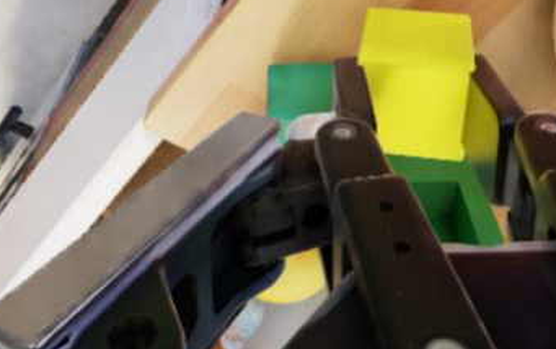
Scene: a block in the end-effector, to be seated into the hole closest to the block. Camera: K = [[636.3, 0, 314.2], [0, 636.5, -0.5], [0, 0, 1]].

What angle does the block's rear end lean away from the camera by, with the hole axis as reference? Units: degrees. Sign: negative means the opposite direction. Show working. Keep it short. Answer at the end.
Leading end at x=409, y=122
20 mm back along its center line: x=414, y=64
If it were straight, that would be at x=416, y=64
The difference has a component of 0.3 px nearer to the camera
At about 2.02 px/mm, that's 0.3 / 2.02 = 0.1 mm
Its rear end leans asin(0.1 / 20) = 0° that way
=> 0

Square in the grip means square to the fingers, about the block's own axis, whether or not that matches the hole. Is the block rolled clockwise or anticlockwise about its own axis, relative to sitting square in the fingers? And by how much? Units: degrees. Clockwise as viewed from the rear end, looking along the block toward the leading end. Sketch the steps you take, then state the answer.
Across its leading end, its midline runs from x=359, y=117 to x=461, y=127
Square in the fingers, that would run from x=359, y=123 to x=460, y=121
So it's rolled about 11° clockwise
=> Clockwise, 11 degrees

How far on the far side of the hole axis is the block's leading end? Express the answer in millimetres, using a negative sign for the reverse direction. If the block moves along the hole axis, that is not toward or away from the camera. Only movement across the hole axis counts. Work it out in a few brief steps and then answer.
Leading end at x=409, y=122, hole at x=423, y=216
Gap along the axis ≈ 42.3 mm
Pushed straight in, it lands at x=398, y=227
Its miss has a component of 15.6 px nearer to the camera
Scale that way ≈ 2.37 px/mm
Offset = 15.6 / 2.37 = 6.6 mm
=> -6.6

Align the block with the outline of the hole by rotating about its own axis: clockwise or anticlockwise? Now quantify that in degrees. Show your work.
Across its leading end, its midline runs from x=359, y=117 to x=461, y=127
Matched to the hole, that would run from x=359, y=124 to x=459, y=120
So it's rolled about 12° clockwise
=> Anticlockwise, 12 degrees
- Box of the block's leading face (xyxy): [353, 88, 463, 163]
